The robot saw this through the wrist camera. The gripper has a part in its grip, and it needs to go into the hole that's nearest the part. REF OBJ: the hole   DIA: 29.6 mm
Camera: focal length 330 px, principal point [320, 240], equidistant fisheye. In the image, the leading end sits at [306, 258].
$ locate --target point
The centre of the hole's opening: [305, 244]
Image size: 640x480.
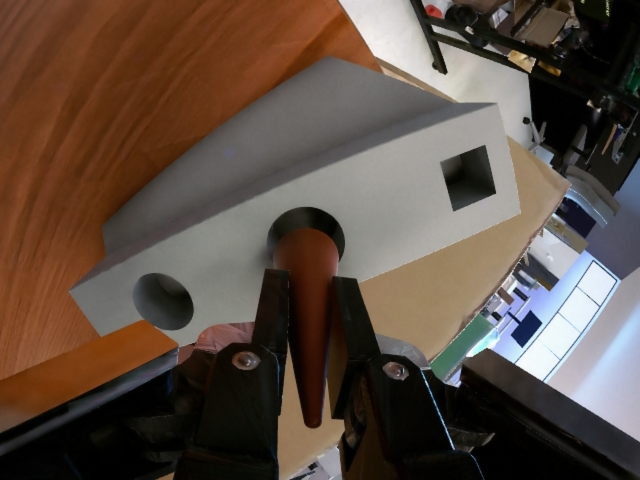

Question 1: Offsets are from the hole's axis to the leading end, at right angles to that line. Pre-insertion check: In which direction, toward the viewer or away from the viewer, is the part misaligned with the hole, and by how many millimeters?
Away from the viewer, 5 mm

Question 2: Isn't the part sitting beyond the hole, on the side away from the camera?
Yes

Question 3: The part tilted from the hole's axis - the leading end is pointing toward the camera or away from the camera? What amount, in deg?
Away, 1 degree
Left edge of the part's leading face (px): [273, 260]
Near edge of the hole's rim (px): [304, 206]
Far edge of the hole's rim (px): [307, 279]
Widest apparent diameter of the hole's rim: 78 px
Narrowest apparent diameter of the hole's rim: 72 px
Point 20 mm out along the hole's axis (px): [306, 268]
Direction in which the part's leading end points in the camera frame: [-0.05, -0.35, 0.93]
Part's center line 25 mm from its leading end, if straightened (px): [307, 292]
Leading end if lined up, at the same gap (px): [305, 245]
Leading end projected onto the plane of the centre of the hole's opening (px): [306, 257]
